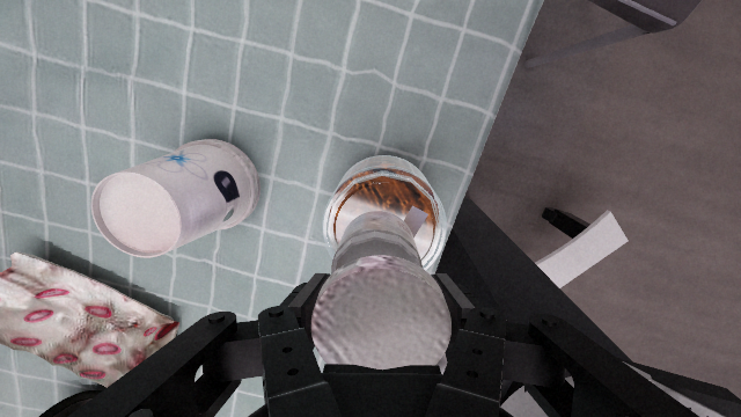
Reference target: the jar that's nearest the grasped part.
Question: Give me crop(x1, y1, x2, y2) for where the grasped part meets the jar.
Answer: crop(250, 150, 510, 410)
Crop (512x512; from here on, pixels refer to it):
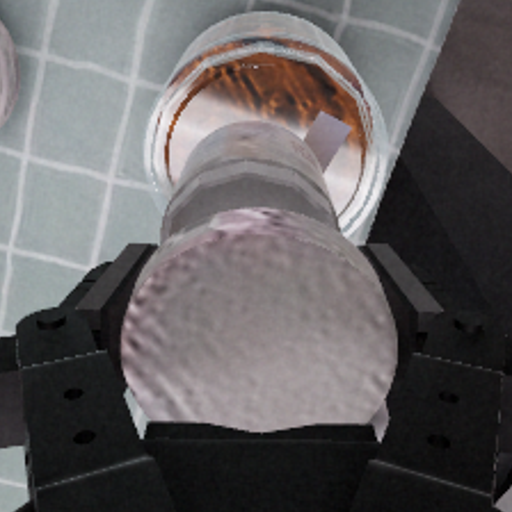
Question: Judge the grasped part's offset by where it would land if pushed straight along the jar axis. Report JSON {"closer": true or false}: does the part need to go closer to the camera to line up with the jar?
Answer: {"closer": false}
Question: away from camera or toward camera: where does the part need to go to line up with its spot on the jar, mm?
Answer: away from camera, 2.9 mm
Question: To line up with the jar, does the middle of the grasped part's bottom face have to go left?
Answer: Yes
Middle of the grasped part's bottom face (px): [257, 324]
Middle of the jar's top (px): [249, 257]
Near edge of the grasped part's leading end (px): [260, 207]
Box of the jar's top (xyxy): [159, 173, 341, 334]
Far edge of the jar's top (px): [248, 335]
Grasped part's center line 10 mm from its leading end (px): [258, 355]
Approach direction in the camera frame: [0.04, -0.30, 0.95]
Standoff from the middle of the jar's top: 32.0 mm
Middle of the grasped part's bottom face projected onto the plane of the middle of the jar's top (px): [258, 248]
